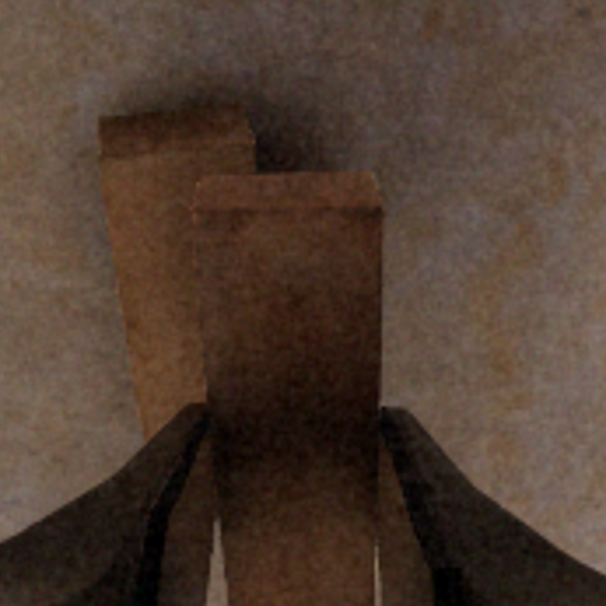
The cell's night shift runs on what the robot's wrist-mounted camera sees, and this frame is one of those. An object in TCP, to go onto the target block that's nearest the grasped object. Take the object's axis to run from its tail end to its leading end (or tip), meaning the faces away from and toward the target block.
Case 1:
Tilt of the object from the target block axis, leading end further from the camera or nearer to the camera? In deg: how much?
12.6 degrees further

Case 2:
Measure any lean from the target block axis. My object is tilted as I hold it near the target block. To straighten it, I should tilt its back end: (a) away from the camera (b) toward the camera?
a

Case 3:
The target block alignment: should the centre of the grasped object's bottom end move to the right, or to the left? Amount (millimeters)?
14 mm left

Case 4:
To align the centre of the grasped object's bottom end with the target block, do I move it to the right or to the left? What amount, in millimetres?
14 mm left

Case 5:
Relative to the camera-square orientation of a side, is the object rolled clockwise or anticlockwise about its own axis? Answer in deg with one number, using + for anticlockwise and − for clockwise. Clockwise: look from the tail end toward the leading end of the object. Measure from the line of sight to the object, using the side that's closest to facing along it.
-0.7

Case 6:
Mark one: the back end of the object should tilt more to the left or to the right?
right

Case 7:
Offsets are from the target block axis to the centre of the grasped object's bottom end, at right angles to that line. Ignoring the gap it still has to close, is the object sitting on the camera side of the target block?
Yes

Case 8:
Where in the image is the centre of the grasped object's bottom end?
(292, 393)

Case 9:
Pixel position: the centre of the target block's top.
(194, 333)

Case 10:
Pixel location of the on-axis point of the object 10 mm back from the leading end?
(294, 428)

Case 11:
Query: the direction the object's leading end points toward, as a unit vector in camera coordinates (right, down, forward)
[-0.08, -0.42, 0.90]

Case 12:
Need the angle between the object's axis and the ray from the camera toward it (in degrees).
33.2

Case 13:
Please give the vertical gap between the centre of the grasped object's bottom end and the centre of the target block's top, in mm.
22
